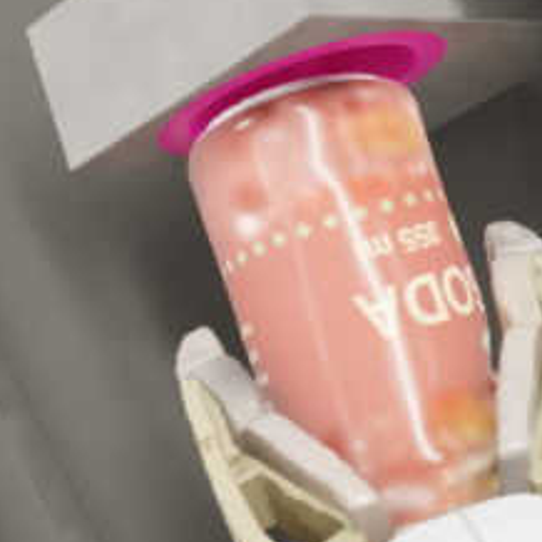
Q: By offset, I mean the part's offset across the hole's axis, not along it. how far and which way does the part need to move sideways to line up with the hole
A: 4.0 mm right

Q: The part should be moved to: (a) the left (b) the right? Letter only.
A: b
